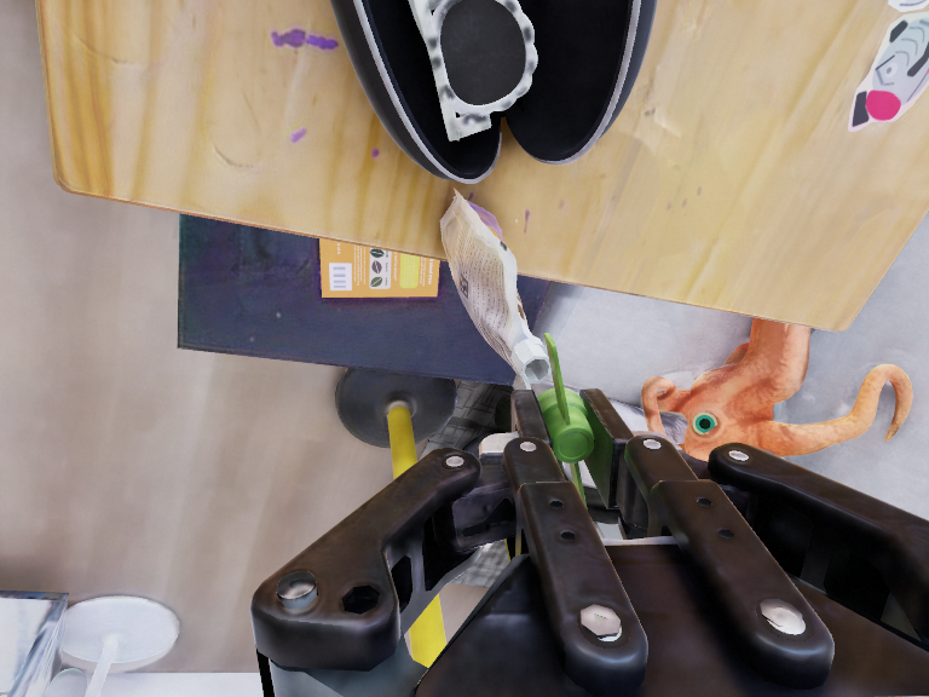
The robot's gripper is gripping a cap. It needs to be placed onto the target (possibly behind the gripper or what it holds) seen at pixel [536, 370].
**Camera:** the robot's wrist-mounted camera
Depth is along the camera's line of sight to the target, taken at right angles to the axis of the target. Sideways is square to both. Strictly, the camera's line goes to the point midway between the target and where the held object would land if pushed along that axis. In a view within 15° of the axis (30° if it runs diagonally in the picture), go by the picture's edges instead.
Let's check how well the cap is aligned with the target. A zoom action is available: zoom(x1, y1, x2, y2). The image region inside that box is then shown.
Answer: zoom(450, 300, 630, 480)
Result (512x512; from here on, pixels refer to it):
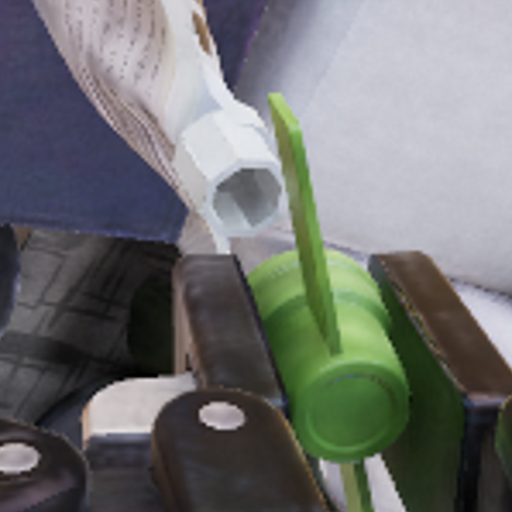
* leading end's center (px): (301, 316)
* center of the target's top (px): (246, 199)
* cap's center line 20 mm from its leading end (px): (353, 414)
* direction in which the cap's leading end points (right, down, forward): [-0.10, -0.39, 0.91]
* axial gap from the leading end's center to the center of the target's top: 23.2 mm
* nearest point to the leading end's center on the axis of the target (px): (313, 307)
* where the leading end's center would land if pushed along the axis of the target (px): (235, 206)
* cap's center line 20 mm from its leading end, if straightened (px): (372, 433)

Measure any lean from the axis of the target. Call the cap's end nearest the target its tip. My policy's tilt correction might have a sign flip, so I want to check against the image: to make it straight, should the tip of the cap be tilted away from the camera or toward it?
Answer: The tip should be tilted toward the camera.

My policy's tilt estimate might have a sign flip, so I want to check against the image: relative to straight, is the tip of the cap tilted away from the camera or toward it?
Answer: The tip is tilted away from the camera.

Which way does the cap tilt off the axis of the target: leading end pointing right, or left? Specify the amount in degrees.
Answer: right, 2 degrees
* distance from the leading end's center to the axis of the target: 1.7 mm
